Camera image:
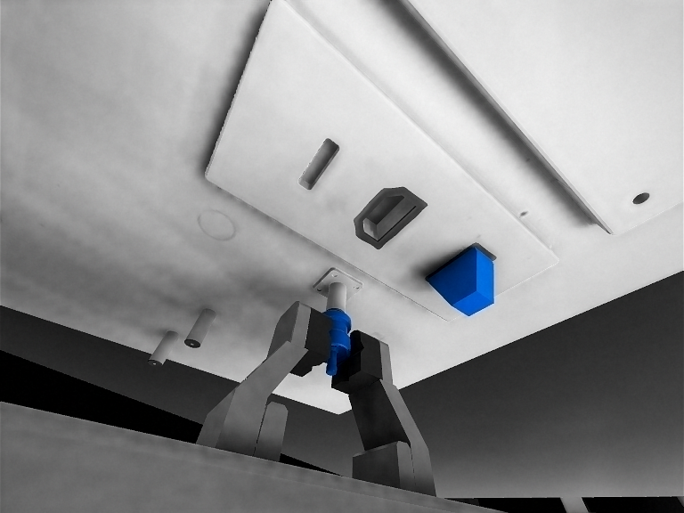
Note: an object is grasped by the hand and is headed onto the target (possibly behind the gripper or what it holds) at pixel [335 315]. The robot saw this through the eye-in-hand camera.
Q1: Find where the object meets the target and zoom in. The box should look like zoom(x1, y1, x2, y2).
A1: zoom(260, 270, 380, 390)
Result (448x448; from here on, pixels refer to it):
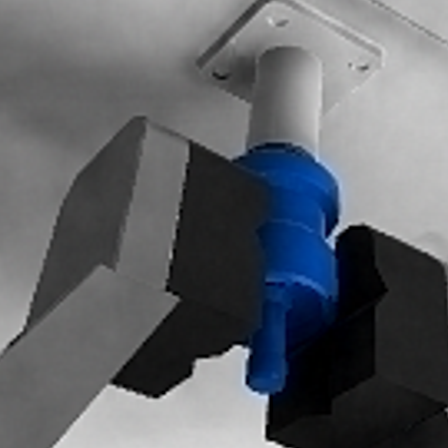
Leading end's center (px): [273, 191]
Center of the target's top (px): [279, 169]
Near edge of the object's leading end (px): [277, 147]
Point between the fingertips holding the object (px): [277, 213]
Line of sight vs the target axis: 54.1°
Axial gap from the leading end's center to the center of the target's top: 3.1 mm
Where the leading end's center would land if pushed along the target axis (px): [275, 168]
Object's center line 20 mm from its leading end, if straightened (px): [255, 371]

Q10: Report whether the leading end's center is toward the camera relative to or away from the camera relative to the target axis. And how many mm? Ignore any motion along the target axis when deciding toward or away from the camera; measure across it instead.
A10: Toward, 0.1 mm

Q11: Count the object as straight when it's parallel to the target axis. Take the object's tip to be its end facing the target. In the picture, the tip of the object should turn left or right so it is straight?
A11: right

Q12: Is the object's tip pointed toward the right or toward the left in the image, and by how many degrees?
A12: Toward the left, 2.8°

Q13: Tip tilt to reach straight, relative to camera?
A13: 4.3° toward the camera.
